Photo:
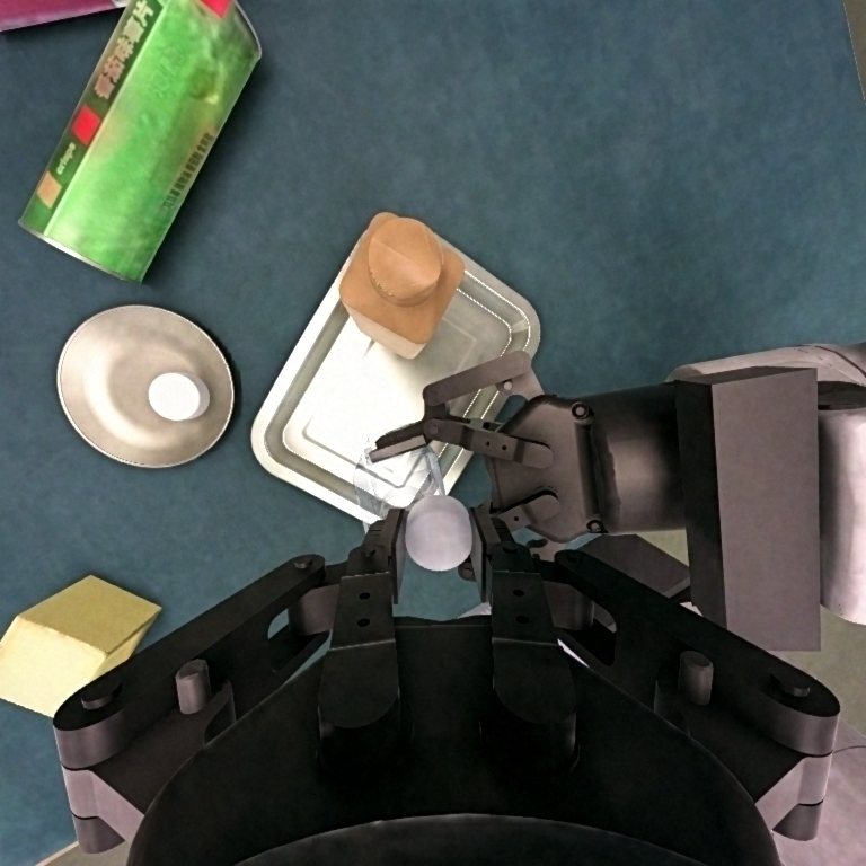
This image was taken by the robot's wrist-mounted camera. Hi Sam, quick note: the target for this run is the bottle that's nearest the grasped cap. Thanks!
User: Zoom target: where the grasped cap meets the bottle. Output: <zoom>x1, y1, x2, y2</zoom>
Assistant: <zoom>370, 430, 560, 620</zoom>
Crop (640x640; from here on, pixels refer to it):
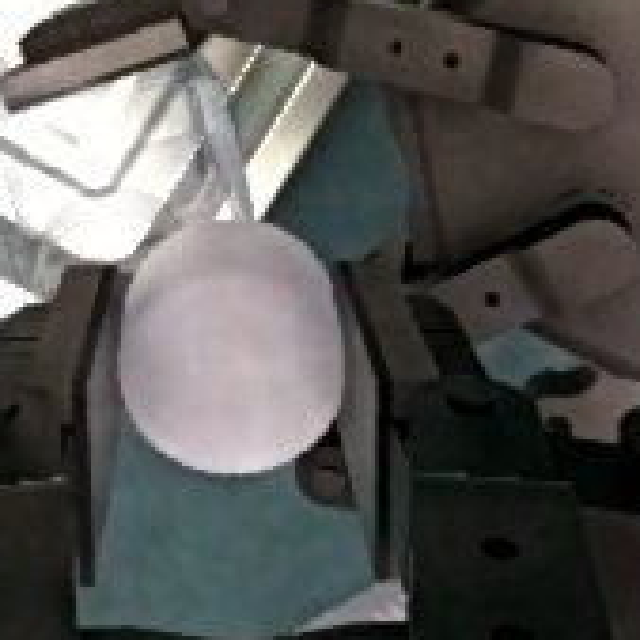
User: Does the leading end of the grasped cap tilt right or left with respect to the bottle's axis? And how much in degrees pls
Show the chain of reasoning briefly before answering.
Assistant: Leading end at (230, 316)
10 mm back along its center line: (232, 353)
If it were straight, that would be at (241, 347)
The difference has a component of 9.7 px left
At about 7.77 px/mm, that's 9.7 / 7.77 = 1.2 mm
Its back end leans asin(1.2 / 10) = 7° that way, so its leading end points right
So: Right, 7°
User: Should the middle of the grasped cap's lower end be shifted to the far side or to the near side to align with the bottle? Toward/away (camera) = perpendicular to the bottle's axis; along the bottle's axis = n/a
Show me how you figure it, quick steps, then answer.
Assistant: Leading end at (230, 316), bottle at (114, 257)
Gap along the axis ≈ 23.1 mm
Pushed straight on, it lands at (211, 258)
Its miss has a component of 23.3 px to the far side
Scale that way ≈ 6.12 px/mm
Offset = 23.3 / 6.12 = 3.8 mm
So: Near side
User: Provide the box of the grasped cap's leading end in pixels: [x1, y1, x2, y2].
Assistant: [123, 216, 337, 413]
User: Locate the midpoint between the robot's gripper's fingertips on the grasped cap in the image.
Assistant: (228, 353)
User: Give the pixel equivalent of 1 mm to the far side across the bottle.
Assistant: 6.2
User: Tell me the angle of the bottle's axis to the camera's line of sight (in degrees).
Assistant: 20°
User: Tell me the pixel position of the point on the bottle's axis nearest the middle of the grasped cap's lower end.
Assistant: (120, 316)
